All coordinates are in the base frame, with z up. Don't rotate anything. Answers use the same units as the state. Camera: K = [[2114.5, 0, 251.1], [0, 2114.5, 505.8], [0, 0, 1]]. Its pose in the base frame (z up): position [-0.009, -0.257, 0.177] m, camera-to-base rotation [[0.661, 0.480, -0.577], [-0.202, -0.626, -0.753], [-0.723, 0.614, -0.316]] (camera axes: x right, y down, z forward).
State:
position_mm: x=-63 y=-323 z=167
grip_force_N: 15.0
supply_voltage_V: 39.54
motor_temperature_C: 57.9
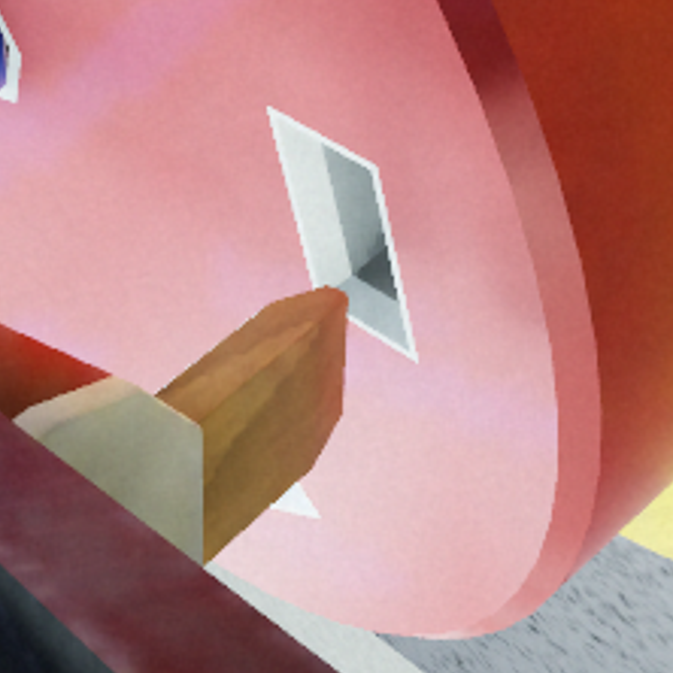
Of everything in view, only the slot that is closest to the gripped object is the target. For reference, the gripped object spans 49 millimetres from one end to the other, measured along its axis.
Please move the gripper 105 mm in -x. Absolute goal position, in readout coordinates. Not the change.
x=-168 y=-323 z=167

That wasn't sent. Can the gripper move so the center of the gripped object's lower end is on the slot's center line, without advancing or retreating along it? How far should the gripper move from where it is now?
x=-6 y=-1 z=0

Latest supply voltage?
39.54 V
